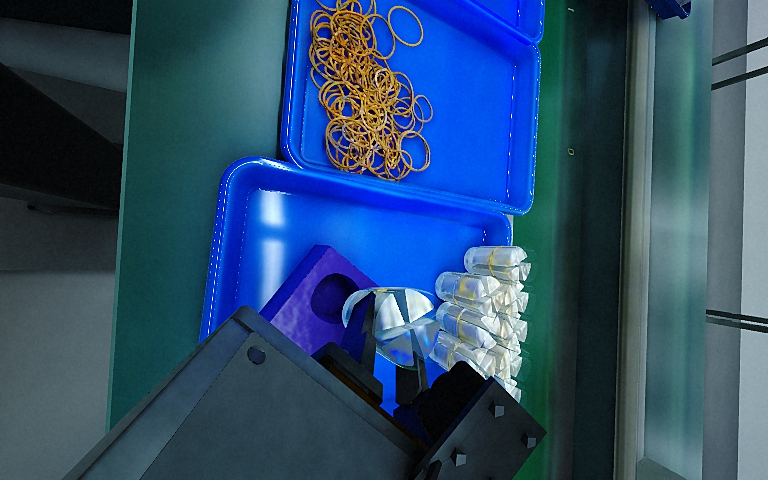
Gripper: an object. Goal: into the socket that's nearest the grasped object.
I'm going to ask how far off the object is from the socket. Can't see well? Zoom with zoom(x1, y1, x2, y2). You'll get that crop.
zoom(280, 230, 440, 390)
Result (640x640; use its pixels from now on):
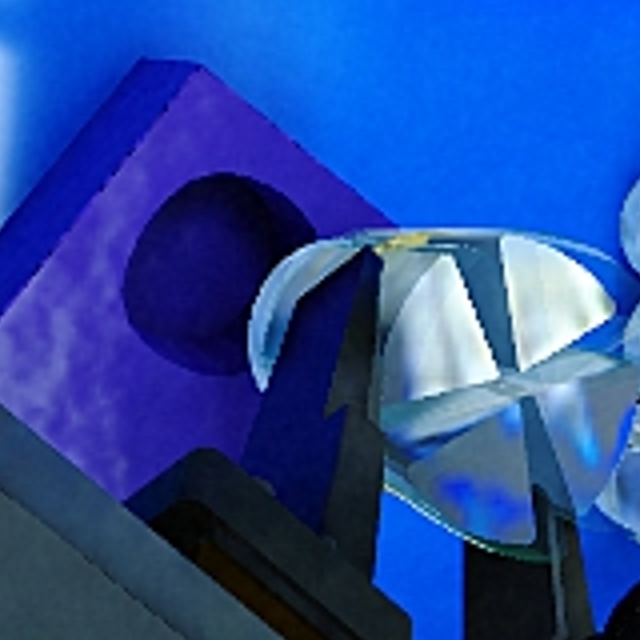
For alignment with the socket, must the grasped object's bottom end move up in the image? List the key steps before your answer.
Leading end at (334, 332), socket at (225, 274)
Gap along the axis ≈ 18.7 mm
Pushed straight in, it lands at (300, 310)
Its miss has a component of 44.3 px down in the image
Scale that way ≈ 4.76 px/mm
Offset = 44.3 / 4.76 = 9.3 mm
Answer: yes
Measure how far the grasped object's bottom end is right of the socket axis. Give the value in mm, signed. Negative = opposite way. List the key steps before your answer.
Leading end at (334, 332), socket at (225, 274)
Gap along the axis ≈ 18.7 mm
Pushed straight in, it lands at (300, 310)
Its miss has a component of 74.6 px right
Scale that way ≈ 4.58 px/mm
Offset = 74.6 / 4.58 = 16.3 mm
Answer: 16.3
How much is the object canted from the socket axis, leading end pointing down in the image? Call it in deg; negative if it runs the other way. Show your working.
Leading end at (334, 332)
50 mm back along its center line: (454, 366)
If it were straight, that would be at (459, 410)
The difference has a component of 43.7 px up in the image
At about 6.38 px/mm, that's 43.7 / 6.38 = 6.8 mm
Its rear end leans asin(6.8 / 50) = 8° that way, so its leading end points down in the image
Answer: 8
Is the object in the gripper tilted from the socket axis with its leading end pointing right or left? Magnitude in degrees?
right, 1°
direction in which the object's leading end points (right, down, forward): [-0.44, 0.13, 0.89]
